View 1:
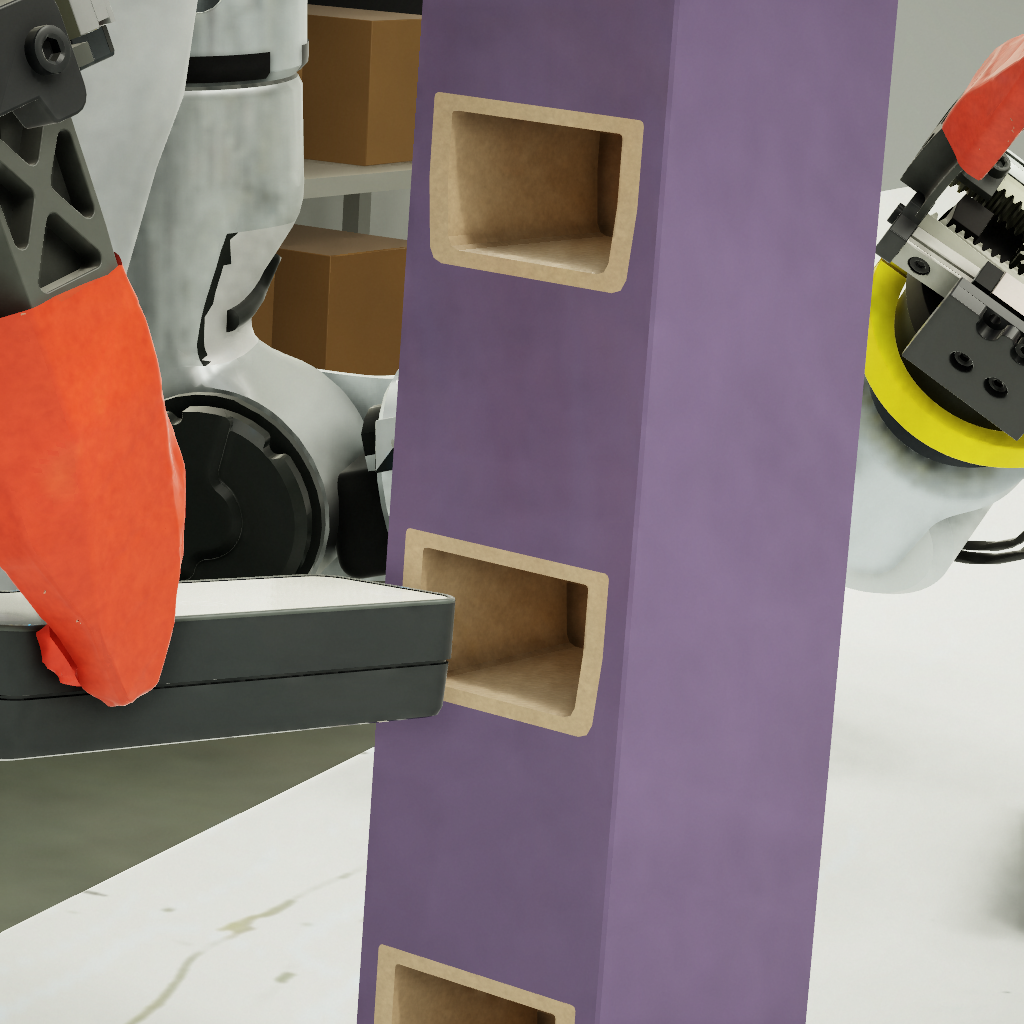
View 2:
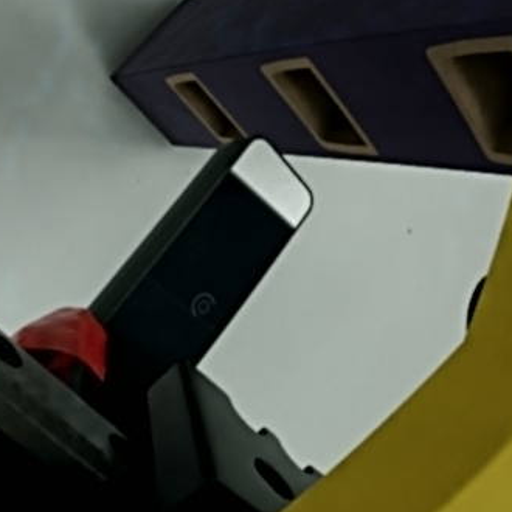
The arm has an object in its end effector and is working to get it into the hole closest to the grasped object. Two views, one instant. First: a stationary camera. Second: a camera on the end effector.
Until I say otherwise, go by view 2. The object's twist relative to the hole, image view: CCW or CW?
CCW
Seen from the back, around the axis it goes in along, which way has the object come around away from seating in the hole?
Counterclockwise
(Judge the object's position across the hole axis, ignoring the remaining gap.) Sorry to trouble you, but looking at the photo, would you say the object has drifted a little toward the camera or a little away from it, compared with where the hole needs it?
toward
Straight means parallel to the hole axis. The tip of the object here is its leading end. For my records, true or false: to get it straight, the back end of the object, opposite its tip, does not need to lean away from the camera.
False
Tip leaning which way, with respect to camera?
Away from the camera.
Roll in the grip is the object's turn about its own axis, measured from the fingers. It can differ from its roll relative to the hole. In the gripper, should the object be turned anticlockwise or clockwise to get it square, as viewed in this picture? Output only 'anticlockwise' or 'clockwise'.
anticlockwise
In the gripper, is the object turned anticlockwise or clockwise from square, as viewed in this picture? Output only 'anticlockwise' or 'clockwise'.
clockwise
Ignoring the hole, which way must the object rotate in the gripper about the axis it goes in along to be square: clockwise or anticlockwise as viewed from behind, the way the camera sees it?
anticlockwise
